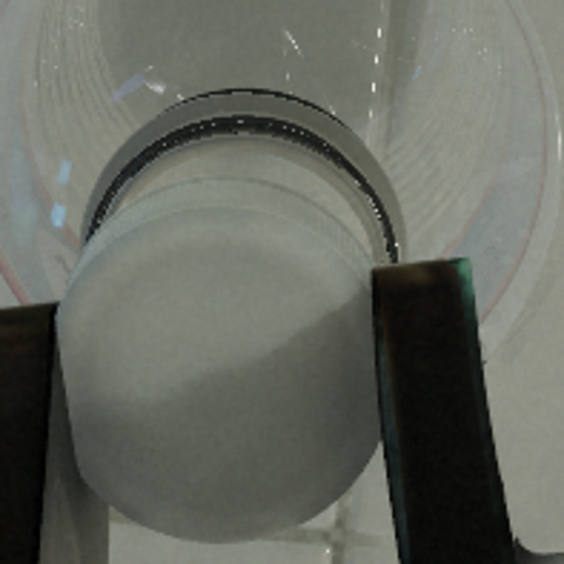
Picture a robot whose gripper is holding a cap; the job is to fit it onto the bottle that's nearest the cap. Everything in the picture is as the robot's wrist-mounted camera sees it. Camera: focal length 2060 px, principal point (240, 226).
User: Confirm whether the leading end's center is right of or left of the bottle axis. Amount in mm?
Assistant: left, 0.5 mm

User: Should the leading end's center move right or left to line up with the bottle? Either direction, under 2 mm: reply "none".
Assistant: none

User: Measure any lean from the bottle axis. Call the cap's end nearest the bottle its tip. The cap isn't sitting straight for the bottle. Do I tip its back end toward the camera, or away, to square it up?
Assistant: Away

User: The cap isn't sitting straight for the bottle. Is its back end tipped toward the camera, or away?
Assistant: Toward

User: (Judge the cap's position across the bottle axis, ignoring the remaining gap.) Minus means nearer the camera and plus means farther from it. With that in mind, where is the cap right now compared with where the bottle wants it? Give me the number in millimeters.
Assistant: +3.1 mm

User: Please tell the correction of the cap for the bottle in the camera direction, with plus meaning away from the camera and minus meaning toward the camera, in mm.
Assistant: -3.1 mm
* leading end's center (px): (225, 337)
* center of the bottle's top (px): (238, 287)
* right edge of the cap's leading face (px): (391, 361)
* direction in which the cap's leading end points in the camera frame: [0.03, -0.19, 0.98]

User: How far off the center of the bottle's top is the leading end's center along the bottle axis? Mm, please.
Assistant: Hard to tell from nearly end-on: about 0 to 8 mm. A look from the side would help.
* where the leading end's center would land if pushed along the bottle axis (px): (227, 323)
